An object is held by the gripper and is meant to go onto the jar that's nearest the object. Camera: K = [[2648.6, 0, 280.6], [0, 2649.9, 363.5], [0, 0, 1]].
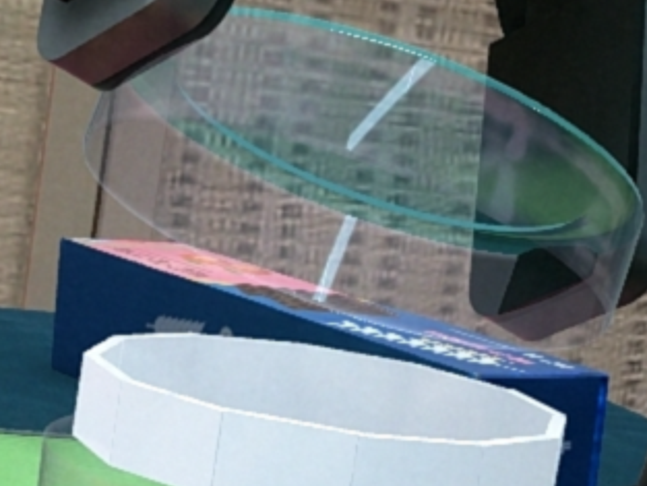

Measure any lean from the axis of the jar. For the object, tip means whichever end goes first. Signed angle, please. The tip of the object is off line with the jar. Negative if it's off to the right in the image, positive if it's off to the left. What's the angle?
10°
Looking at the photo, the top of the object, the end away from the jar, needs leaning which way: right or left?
left
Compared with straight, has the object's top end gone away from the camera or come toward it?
Away
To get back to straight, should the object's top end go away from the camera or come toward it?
Toward
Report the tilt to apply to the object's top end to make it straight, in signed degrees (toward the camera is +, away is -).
+22°
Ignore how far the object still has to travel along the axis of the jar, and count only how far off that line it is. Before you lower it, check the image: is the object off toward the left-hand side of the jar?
Yes
